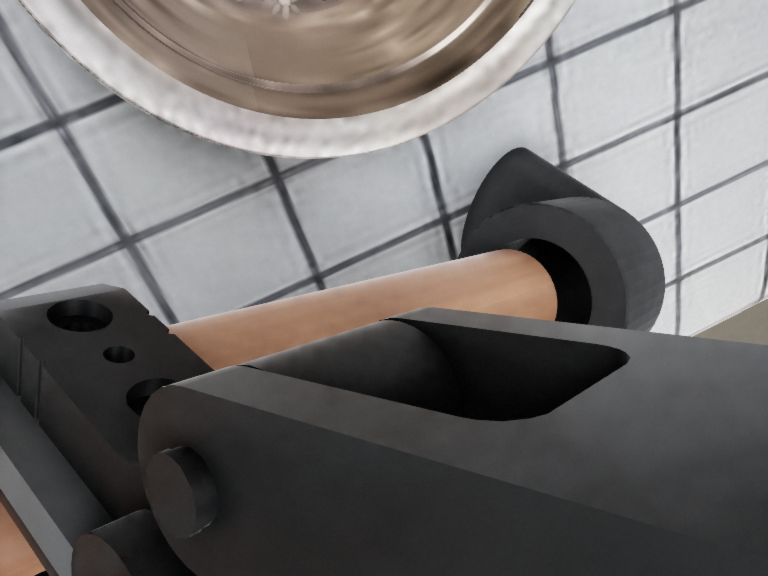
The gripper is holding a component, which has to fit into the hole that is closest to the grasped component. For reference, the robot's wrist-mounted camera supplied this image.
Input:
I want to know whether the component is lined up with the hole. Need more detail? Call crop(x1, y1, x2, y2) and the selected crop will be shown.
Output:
crop(390, 230, 610, 450)
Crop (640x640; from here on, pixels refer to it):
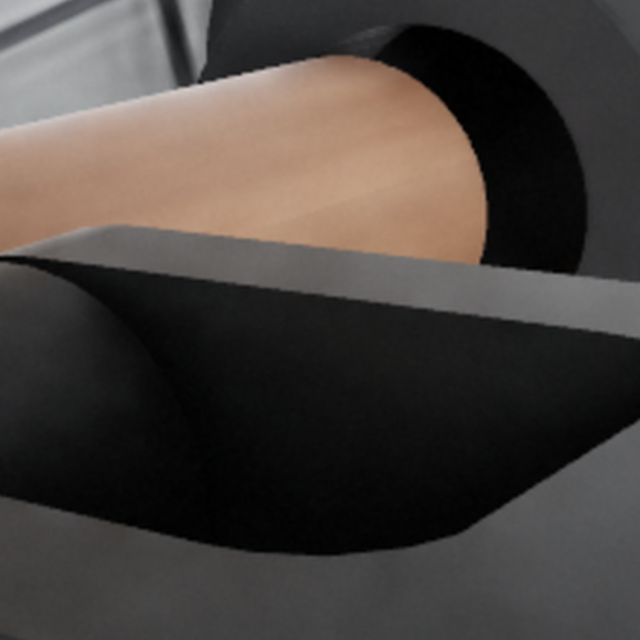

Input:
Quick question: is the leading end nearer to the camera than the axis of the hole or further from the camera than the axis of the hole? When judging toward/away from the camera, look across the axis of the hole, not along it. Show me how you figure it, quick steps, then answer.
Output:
Leading end at [359, 199], hole at [415, 199]
Gap along the axis ≈ 1.3 mm
Pushed straight in, it lands at [366, 196]
Its miss has a component of 44.3 px further from the camera
Scale that way ≈ 10.07 px/mm
Offset = 44.3 / 10.07 = 4.4 mm
Final answer: further

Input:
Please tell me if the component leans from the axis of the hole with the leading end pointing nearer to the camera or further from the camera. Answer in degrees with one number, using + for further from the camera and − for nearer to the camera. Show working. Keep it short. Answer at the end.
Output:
If it were straight, the component would be seen about 29° from end-on
It's seen about 32° from end-on
Its back end leans 32 - 29 = 3° further from the camera, so its leading end points nearer to the camera
Final answer: -3

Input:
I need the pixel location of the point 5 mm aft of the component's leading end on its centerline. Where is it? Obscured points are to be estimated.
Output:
[330, 209]

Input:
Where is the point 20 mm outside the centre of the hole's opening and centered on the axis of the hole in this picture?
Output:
[307, 241]
